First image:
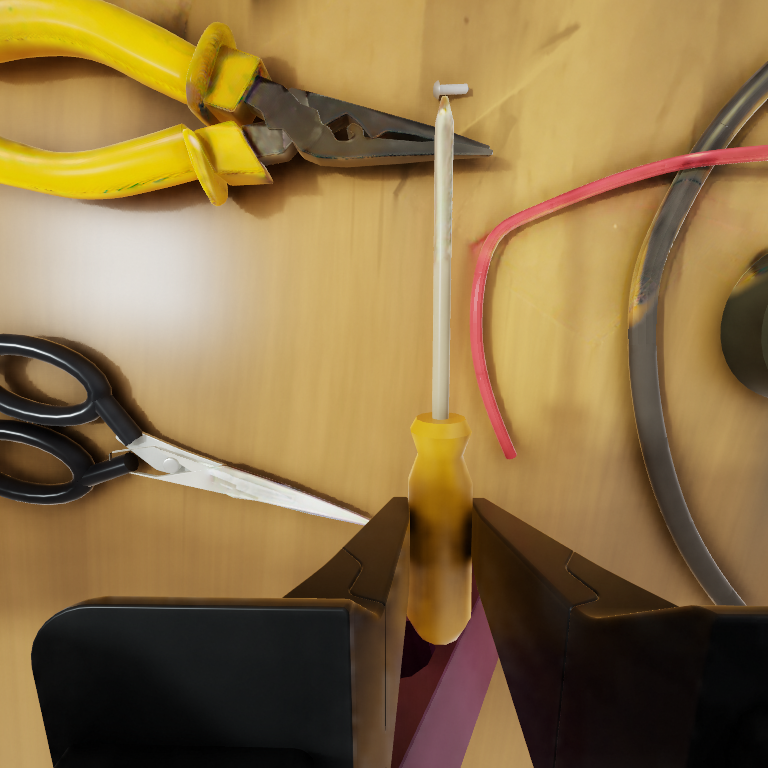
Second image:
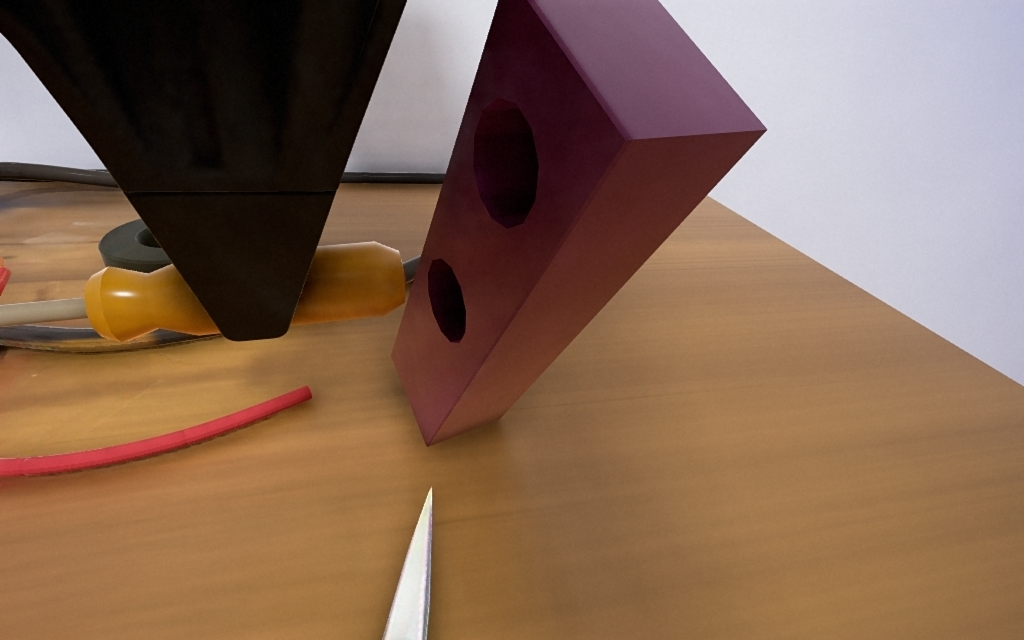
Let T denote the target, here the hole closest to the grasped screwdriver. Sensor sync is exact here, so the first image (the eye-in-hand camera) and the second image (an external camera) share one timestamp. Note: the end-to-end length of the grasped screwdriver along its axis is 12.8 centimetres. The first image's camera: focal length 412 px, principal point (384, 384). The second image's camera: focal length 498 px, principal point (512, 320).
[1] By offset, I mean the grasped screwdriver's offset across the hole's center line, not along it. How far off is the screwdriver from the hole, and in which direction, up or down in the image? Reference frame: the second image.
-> 7.2 mm up
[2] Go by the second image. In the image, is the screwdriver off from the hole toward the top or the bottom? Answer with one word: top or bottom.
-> top
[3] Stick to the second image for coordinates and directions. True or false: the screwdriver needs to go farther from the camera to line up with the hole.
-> False
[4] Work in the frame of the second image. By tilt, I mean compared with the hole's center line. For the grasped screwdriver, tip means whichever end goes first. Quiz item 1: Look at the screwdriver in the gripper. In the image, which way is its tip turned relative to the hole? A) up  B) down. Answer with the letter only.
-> B
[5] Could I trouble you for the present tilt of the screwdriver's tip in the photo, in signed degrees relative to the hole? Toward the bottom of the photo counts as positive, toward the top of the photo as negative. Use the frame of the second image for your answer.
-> +6°
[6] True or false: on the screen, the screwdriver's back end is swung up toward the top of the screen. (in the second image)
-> True
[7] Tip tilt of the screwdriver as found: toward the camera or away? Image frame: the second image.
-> As found, the tip is tilted 12° toward the camera.
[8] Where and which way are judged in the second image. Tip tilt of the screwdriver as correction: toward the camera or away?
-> As correction, the tip should be tilted 12° away from the camera.
